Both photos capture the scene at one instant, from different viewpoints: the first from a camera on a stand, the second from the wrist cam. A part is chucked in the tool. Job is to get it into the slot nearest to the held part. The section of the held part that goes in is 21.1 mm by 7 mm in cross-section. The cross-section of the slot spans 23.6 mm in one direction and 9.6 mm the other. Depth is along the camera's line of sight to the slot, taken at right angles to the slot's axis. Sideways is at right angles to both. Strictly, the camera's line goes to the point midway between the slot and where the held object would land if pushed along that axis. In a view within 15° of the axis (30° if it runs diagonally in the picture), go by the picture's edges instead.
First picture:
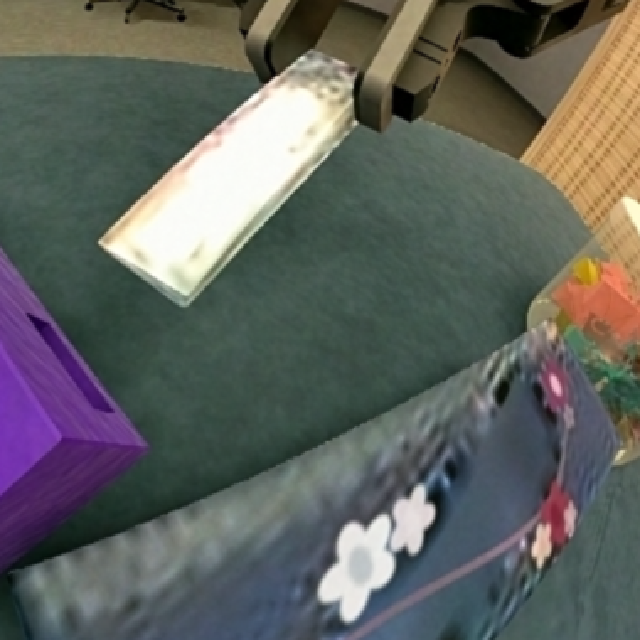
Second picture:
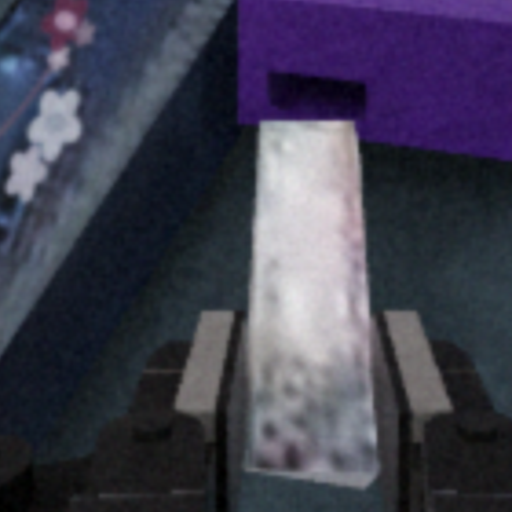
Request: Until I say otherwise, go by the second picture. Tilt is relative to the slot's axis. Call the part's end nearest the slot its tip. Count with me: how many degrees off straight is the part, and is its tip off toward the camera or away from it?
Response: 7 degrees, toward the camera.
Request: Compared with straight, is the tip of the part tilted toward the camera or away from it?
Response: The tip is tilted 7° toward the camera.
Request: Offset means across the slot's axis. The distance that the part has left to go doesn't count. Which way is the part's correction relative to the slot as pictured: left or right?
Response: Left
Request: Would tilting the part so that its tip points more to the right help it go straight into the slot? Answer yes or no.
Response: yes
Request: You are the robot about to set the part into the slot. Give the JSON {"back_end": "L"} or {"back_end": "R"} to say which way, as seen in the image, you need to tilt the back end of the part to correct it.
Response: {"back_end": "L"}
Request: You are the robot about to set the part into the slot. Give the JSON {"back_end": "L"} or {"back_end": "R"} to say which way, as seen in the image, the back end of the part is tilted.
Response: {"back_end": "R"}
